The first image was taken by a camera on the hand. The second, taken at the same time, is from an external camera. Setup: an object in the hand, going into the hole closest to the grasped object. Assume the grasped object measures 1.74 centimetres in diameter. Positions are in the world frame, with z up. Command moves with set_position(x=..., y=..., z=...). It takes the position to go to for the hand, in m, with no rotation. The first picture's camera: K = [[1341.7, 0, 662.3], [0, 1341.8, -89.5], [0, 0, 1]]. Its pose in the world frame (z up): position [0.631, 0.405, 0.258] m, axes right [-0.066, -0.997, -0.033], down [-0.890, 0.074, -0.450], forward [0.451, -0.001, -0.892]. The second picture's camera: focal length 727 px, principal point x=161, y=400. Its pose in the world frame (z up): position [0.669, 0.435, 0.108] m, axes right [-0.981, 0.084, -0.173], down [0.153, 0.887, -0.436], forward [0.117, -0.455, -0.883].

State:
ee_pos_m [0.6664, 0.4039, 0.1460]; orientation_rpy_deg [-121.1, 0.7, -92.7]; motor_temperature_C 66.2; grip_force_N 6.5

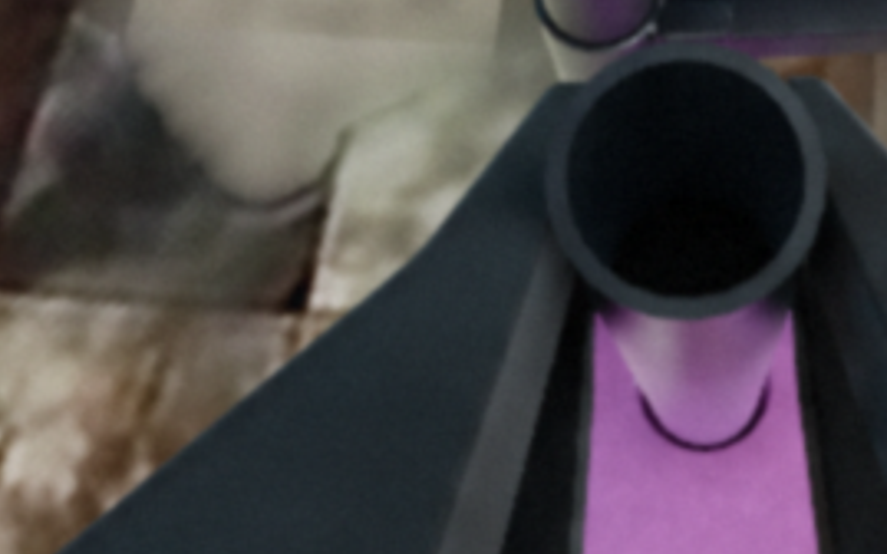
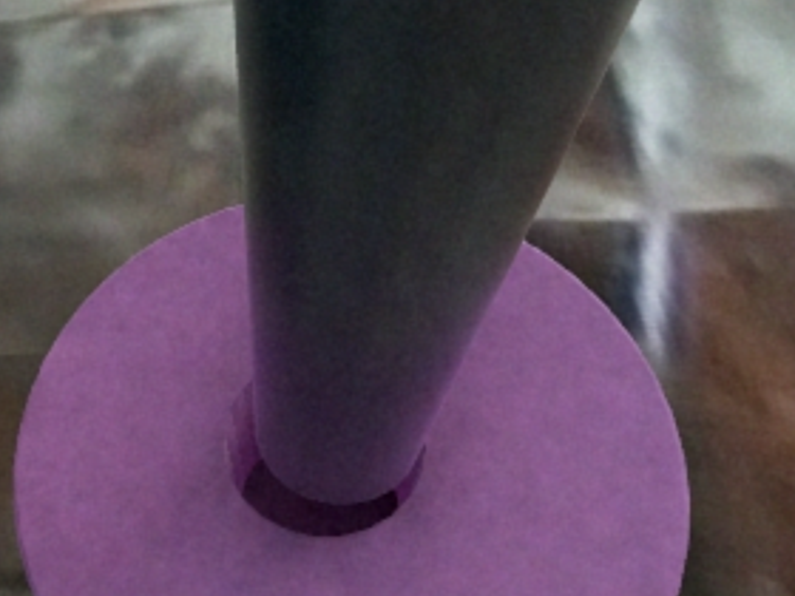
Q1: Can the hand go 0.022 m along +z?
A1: set_position(x=0.6664, y=0.4039, z=0.1680)
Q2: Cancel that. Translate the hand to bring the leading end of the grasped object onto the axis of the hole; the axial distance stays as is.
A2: set_position(x=0.6680, y=0.4039, z=0.1460)
